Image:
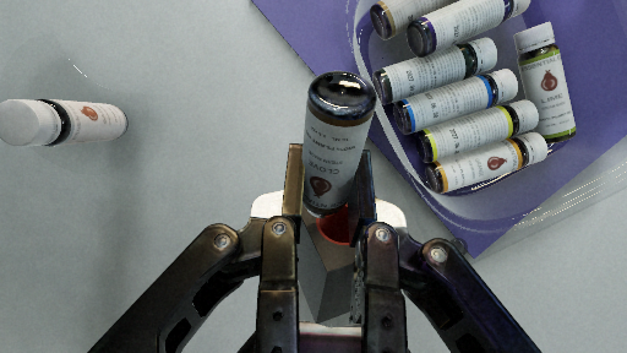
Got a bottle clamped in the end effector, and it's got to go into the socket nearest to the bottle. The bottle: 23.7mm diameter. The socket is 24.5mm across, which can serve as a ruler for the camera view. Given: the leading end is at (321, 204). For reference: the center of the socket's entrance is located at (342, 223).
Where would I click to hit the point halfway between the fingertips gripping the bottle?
(327, 161)

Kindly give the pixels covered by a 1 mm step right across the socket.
1.9

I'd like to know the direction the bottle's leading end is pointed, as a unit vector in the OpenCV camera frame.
[-0.08, 0.61, 0.78]

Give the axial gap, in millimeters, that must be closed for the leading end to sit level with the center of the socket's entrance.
13.8 mm

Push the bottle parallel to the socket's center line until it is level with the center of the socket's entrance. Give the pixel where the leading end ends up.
(319, 221)

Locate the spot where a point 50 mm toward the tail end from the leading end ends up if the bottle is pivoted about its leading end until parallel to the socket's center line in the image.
(334, 121)

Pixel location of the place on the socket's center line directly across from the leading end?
(346, 206)

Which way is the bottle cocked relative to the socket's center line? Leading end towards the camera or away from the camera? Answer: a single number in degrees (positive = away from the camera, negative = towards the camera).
7

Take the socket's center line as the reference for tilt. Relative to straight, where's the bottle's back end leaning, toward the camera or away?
It's leaning toward the camera.

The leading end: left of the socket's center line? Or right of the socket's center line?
Left

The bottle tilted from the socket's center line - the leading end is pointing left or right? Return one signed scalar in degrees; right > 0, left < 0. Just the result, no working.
-1

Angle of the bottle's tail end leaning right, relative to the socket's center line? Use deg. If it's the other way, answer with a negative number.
1
